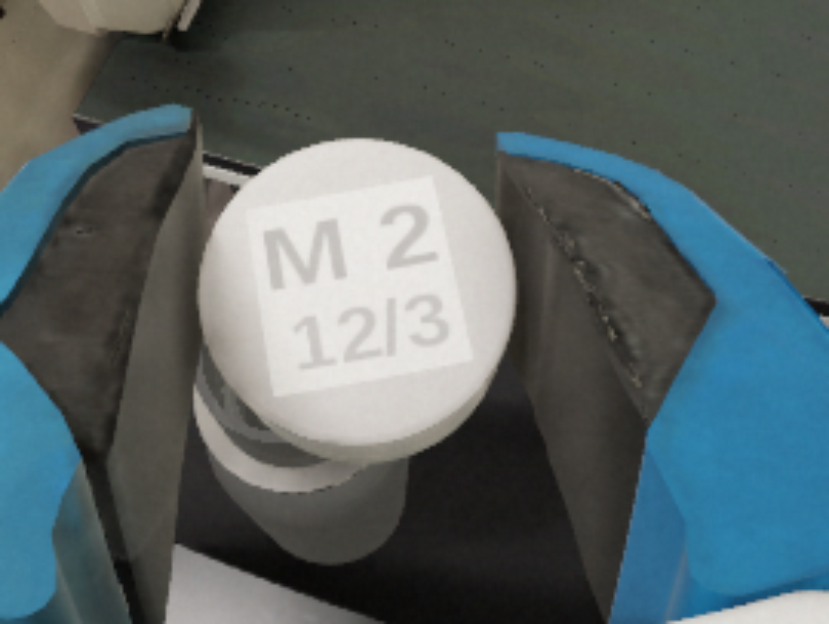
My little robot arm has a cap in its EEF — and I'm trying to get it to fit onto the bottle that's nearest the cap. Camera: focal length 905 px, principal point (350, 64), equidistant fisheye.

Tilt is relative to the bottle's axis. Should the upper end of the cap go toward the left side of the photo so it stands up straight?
No

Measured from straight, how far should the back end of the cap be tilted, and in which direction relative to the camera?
9°, away from the camera

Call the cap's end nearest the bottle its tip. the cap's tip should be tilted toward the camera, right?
yes

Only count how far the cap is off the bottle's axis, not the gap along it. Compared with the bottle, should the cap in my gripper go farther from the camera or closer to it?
It should go farther from the camera.

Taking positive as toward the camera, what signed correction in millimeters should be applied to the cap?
-11 mm

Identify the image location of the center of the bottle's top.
(281, 354)

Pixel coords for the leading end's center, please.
(363, 326)

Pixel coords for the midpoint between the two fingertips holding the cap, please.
(354, 191)

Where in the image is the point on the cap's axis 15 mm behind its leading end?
(359, 305)

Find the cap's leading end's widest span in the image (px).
274

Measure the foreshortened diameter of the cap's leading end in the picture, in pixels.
264

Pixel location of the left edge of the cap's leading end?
(229, 355)

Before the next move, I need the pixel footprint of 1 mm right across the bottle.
5.2

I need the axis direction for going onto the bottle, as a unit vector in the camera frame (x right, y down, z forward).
[0.04, 0.60, 0.80]

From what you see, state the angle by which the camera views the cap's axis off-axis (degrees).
11

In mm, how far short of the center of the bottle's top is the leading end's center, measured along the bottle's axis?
36 mm

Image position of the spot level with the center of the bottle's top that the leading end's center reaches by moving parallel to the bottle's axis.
(369, 392)

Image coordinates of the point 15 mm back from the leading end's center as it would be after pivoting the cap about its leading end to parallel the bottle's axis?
(360, 288)
